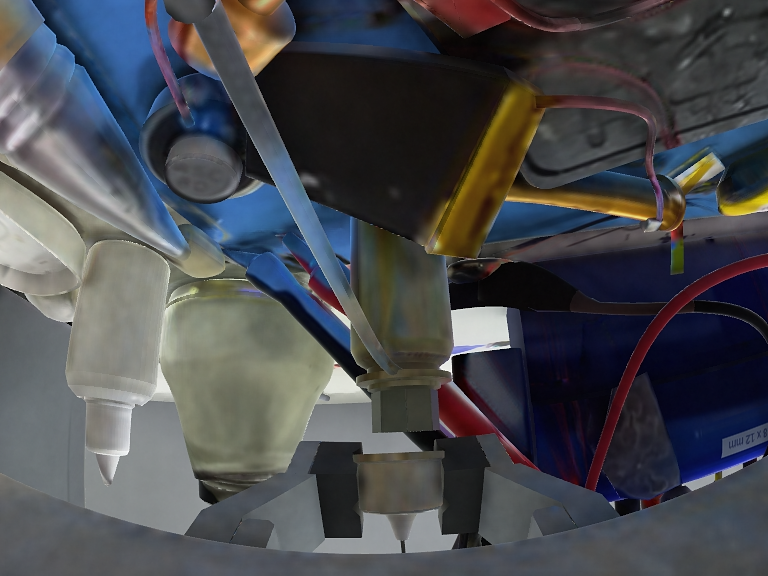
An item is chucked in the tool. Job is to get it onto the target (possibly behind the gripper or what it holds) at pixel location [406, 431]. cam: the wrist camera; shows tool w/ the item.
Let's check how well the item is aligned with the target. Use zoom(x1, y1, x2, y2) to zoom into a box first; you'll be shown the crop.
zoom(290, 360, 500, 570)
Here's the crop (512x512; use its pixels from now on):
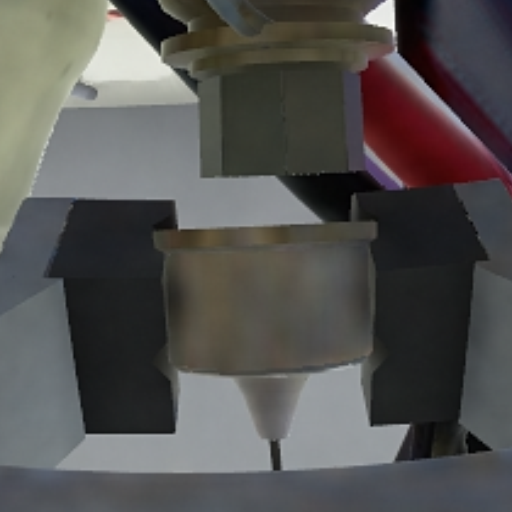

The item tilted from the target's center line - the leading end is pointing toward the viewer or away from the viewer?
away

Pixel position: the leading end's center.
(264, 228)

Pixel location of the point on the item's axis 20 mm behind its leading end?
(273, 445)

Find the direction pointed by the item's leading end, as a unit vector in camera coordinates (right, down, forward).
[-0.04, -0.90, 0.44]

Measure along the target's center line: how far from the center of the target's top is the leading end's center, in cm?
0.48 cm

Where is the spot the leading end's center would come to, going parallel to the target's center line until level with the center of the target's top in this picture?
(262, 176)
